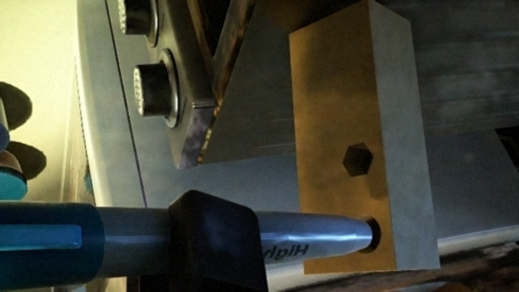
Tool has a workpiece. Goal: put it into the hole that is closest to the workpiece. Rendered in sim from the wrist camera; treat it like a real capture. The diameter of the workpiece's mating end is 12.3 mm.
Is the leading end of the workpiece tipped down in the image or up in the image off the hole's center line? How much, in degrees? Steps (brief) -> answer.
Leading end at [360, 234]
50 mm back along its center line: [255, 237]
If it were straight, that would be at [251, 229]
The difference has a component of 7.7 px down in the image
At about 3.84 px/mm, that's 7.7 / 3.84 = 2.0 mm
Its rear end leans asin(2.0 / 50) = 2° that way, so its leading end points up in the image
Final answer: 2° up

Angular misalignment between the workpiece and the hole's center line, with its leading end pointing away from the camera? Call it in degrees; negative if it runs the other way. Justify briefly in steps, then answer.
Leading end at [360, 234]
50 mm back along its center line: [255, 237]
If it were straight, that would be at [251, 229]
The difference has a component of 4.3 px closer to the camera
At about 2.64 px/mm, that's 4.3 / 2.64 = 1.6 mm
Its rear end leans asin(1.6 / 50) = 2° that way, so its leading end points farther from the camera
Final answer: +2

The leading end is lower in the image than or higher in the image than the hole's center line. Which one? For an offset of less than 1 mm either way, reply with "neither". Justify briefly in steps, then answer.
Leading end at [360, 234], hole at [364, 233]
Gap along the axis ≈ 12.6 mm
Pushed straight in, it lands at [381, 235]
Its miss has a component of 0.7 px down in the image
Scale that way ≈ 2.89 px/mm
Offset = 0.7 / 2.89 = 0.2 mm
Final answer: neither

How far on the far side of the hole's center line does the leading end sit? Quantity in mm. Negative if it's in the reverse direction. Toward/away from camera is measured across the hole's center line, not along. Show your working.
Leading end at [360, 234], hole at [364, 233]
Gap along the axis ≈ 12.6 mm
Pushed straight in, it lands at [381, 235]
Its miss has a component of 17.6 px closer to the camera
Scale that way ≈ 2.44 px/mm
Offset = 17.6 / 2.44 = 7.2 mm
Final answer: -7.2
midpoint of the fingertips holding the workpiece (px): [191, 222]
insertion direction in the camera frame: [0.71, 0.14, 0.69]
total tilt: 3°
